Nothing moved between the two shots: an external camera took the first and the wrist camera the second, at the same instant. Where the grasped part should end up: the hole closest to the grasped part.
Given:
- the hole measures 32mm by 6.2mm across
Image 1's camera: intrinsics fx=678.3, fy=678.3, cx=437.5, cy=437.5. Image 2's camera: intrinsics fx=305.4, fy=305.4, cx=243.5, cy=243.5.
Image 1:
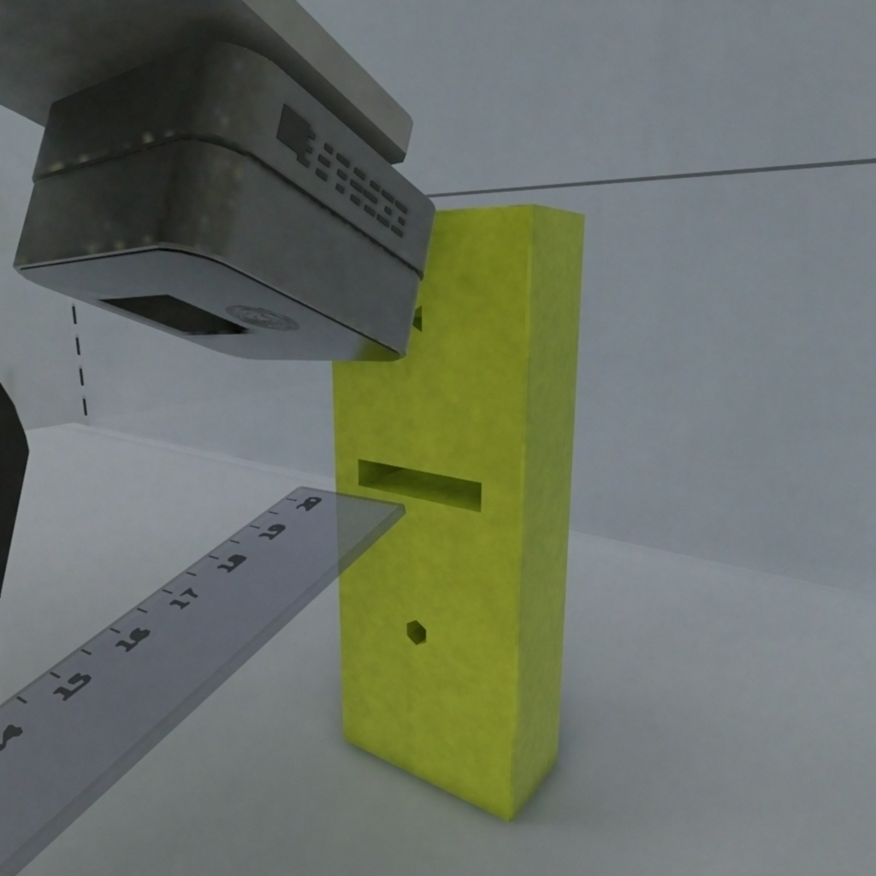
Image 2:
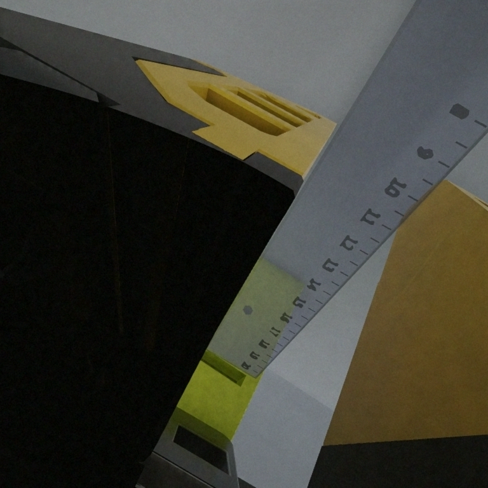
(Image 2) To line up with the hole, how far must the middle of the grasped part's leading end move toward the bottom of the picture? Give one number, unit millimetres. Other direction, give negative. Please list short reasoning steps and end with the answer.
Leading end at [230, 362], hole at [217, 363]
Gap along the axis ≈ 15.6 mm
Pushed straight in, it lands at [223, 368]
Its miss has a component of 4.9 px toward the bottom of the picture
Scale that way ≈ 2.08 px/mm
Offset = 4.9 / 2.08 = 2.4 mm
Final answer: -2.4
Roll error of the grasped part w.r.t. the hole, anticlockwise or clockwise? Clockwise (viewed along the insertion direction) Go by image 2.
Anticlockwise
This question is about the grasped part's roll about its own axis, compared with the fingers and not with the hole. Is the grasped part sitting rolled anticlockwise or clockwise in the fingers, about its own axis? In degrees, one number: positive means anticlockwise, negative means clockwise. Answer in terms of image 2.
-1
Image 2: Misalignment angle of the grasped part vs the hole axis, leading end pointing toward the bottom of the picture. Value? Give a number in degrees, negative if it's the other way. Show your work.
Leading end at [230, 362]
50 mm back along its center line: [278, 300]
If it were straight, that would be at [264, 330]
The difference has a component of 34.2 px toward the top of the picture
At about 2.76 px/mm, that's 34.2 / 2.76 = 12.4 mm
Its tail end leans asin(12.4 / 50) = 14° that way, so its leading end points toward the bottom of the picture
Final answer: 14
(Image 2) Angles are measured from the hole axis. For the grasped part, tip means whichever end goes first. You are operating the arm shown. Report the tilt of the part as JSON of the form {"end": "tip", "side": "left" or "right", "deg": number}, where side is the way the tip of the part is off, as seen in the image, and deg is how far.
{"end": "tip", "side": "left", "deg": 7}
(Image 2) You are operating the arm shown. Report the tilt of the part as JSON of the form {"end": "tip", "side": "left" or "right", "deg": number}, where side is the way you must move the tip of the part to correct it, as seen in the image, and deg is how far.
{"end": "tip", "side": "right", "deg": 7}
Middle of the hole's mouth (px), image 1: [416, 484]
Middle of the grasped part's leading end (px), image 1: [350, 498]
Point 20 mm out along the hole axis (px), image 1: [352, 509]
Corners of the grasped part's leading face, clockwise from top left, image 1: [299, 485], [405, 504], [407, 512], [302, 492]
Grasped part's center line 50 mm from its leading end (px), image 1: [130, 677]
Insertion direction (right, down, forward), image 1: [0.56, -0.18, 0.80]
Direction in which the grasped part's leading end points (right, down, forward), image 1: [0.54, -0.45, 0.72]
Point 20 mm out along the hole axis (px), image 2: [225, 354]
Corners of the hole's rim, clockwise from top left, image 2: [194, 341], [246, 375], [240, 386], [187, 351]
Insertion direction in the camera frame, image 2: [-0.26, 0.52, 0.81]
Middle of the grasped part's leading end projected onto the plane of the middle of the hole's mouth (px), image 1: [399, 479]
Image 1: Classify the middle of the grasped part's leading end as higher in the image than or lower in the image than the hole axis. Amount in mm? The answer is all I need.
Higher, 2.2 mm
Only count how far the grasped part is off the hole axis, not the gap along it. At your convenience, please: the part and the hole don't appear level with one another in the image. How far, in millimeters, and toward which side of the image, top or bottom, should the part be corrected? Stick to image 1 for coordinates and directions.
Toward the bottom, 2.2 mm
